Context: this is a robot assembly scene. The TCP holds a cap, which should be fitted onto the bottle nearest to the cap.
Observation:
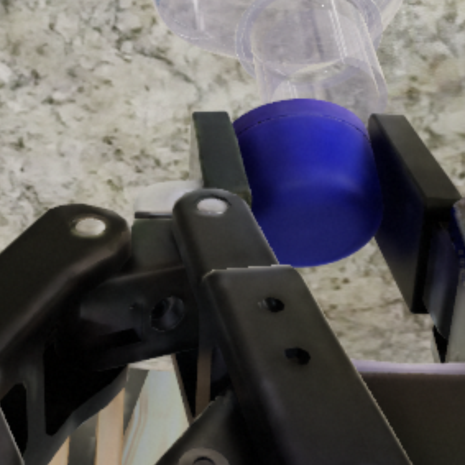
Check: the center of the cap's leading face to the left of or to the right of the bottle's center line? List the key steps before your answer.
Leading end at x=292, y=148, bottle at x=324, y=103
Gap along the axis ≈ 5.2 mm
Pushed straight on, it lands at x=288, y=130
Its miss has a component of 40.9 px to the left
Scale that way ≈ 4.96 px/mm
Offset = 40.9 / 4.96 = 8.2 mm
Final answer: left
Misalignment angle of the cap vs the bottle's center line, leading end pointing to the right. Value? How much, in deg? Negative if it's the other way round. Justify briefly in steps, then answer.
Leading end at x=292, y=148
20 mm back along its center line: x=306, y=231
If it were straight, that would be at x=307, y=227
The difference has a component of 2.1 px to the left
At about 5.46 px/mm, that's 2.1 / 5.46 = 0.4 mm
Its back end leans asin(0.4 / 20) = 1° that way, so its leading end points to the right
Final answer: 1
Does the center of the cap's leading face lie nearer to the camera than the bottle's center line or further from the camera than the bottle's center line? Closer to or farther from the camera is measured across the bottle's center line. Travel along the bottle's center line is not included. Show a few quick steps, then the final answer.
Leading end at x=292, y=148, bottle at x=324, y=103
Gap along the axis ≈ 5.2 mm
Pushed straight on, it lands at x=288, y=130
Its miss has a component of 20.2 px further from the camera
Scale that way ≈ 3.44 px/mm
Offset = 20.2 / 3.44 = 5.9 mm
Final answer: further
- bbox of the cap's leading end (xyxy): [216, 97, 368, 194]
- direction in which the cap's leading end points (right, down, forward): [0.02, -0.69, 0.73]
